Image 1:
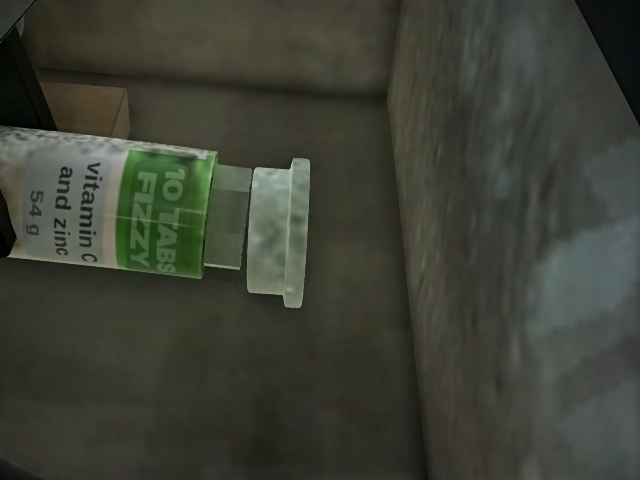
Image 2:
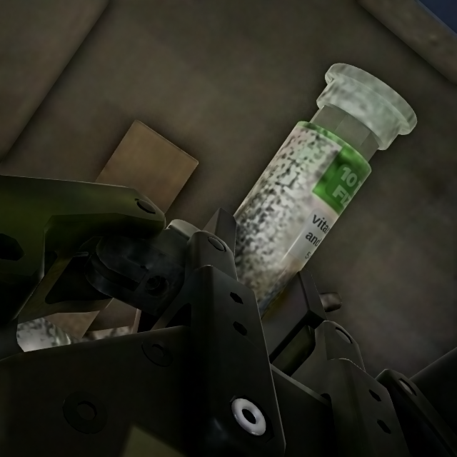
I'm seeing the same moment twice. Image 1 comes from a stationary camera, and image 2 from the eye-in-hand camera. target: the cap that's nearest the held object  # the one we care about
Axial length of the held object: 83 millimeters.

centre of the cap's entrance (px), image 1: (252, 230)
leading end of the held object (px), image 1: (245, 220)
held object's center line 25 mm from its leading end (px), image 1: (134, 207)
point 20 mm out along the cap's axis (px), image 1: (164, 225)
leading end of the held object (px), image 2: (348, 127)
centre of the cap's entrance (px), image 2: (350, 125)
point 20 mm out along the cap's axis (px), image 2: (314, 174)
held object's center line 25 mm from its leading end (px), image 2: (303, 189)
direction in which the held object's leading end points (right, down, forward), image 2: [0.58, -0.81, -0.04]
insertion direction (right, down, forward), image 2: [0.59, -0.80, -0.12]
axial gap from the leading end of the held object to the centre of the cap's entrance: 1.5 mm
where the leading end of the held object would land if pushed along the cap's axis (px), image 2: (351, 123)
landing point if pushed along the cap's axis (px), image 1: (252, 220)
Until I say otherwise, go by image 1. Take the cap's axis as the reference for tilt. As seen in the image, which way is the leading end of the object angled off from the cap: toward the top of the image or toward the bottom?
bottom
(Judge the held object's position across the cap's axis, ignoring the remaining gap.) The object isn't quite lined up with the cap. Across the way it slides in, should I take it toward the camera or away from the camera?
away
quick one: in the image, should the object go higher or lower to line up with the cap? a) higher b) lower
b
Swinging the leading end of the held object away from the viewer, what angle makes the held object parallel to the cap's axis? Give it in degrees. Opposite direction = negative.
-3.3
